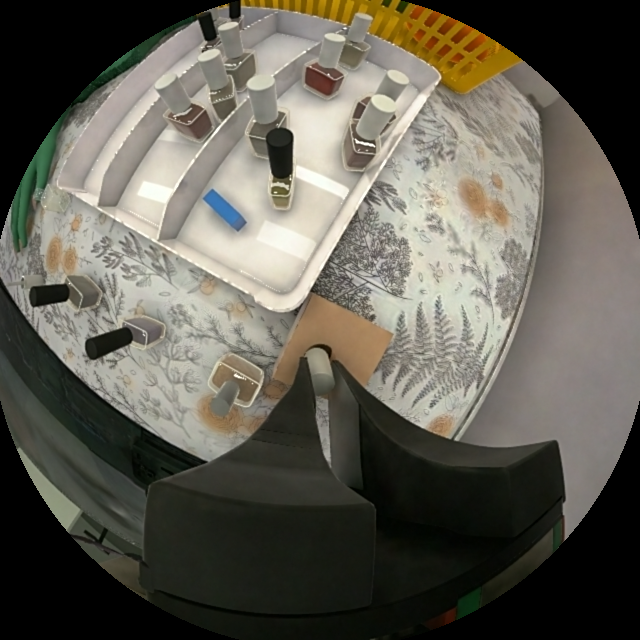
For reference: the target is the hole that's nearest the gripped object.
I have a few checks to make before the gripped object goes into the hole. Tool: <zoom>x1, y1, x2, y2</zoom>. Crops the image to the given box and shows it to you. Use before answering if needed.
<zoom>250, 320, 350, 420</zoom>
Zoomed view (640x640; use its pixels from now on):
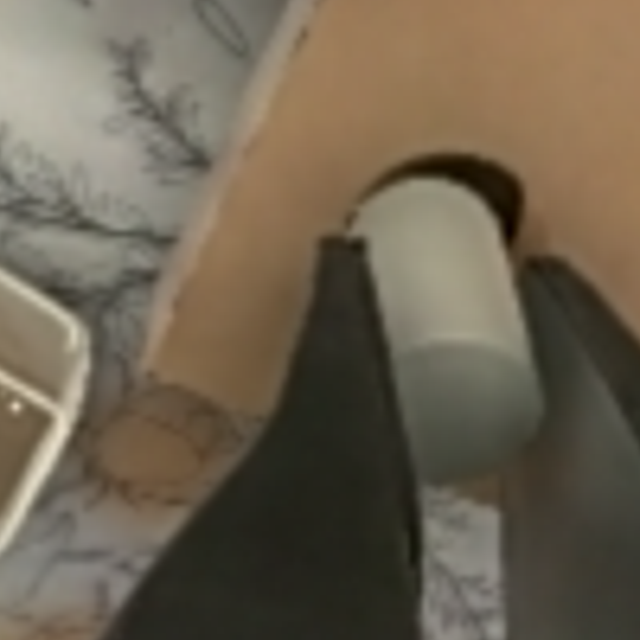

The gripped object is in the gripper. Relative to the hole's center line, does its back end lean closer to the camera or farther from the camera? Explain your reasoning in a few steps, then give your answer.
If it were straight, the gripped object would be seen about 21° from end-on
It's seen about 28° from end-on
Its back end leans 28 - 21 = 7° farther from the camera, so its leading end points closer to the camera
Answer: Farther

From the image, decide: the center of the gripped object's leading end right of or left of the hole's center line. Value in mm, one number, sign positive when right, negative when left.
-2.1
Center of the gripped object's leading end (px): (422, 247)
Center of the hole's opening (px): (446, 252)
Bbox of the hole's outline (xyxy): [342, 152, 548, 347]
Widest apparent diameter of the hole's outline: 209 px
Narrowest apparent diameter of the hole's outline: 193 px
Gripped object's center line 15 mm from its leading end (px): (435, 328)
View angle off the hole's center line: 21°
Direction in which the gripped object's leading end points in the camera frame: [-0.09, -0.31, 0.94]
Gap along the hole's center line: 1.3 mm
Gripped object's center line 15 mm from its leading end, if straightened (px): (440, 305)
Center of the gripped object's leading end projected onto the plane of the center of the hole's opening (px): (420, 243)
